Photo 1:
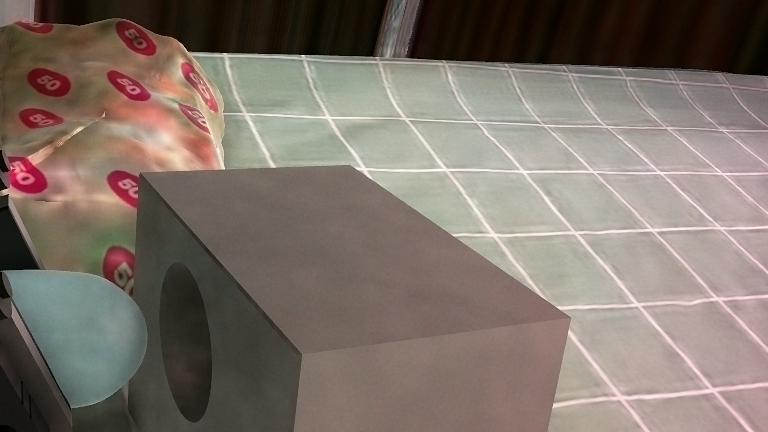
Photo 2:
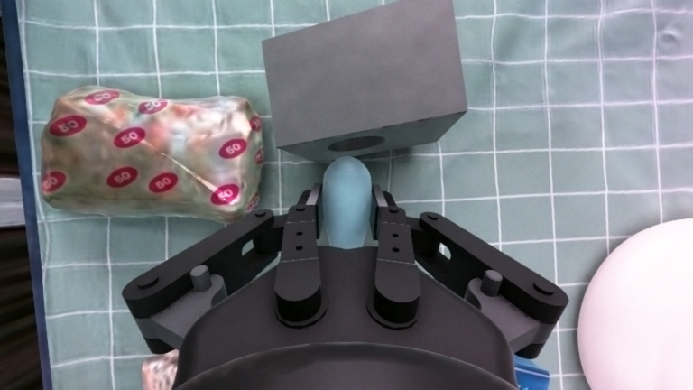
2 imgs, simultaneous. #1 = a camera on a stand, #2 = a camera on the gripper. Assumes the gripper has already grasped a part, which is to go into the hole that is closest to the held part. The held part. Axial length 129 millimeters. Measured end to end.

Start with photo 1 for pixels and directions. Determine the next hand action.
Swing the part's tail end 5.2° toward the bottom of the picture and 6.7° to the near side, pivoting on its leading end. Shift the part 2 mm toward the bottom of the picture and 7 mm to the near side. Then slide it straight in.

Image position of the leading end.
[146, 336]

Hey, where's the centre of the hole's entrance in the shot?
[183, 342]

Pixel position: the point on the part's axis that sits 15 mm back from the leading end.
[78, 338]

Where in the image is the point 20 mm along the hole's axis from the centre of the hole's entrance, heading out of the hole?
[94, 352]

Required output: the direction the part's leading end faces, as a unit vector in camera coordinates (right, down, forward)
[0.93, 0.02, 0.38]

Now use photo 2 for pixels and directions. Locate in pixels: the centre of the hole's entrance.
[356, 144]

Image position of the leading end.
[347, 156]

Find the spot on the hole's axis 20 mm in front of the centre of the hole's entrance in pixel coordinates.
[361, 175]

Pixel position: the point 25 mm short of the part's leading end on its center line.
[346, 195]

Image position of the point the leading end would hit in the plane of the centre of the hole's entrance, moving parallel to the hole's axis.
[345, 147]

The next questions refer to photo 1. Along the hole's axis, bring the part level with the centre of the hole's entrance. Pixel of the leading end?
[173, 333]

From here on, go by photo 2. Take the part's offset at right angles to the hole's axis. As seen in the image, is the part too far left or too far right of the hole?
Too far left

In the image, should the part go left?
No

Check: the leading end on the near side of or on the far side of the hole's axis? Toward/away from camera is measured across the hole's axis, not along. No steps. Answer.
Far side

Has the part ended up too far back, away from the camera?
Yes
